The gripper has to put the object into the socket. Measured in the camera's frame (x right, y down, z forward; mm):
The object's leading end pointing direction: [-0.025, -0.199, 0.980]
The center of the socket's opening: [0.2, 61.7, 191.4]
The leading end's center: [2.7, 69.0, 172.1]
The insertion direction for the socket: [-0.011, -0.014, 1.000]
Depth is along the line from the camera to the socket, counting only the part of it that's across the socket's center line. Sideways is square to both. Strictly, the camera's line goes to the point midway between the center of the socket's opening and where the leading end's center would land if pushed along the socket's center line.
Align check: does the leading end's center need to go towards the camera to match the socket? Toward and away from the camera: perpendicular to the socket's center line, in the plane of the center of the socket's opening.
Yes

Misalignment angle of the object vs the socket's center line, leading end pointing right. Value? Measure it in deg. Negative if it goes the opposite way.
0

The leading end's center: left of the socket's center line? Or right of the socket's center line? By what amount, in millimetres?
Right, 2.0 mm

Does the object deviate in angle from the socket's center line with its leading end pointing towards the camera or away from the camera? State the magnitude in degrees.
Towards, 11°
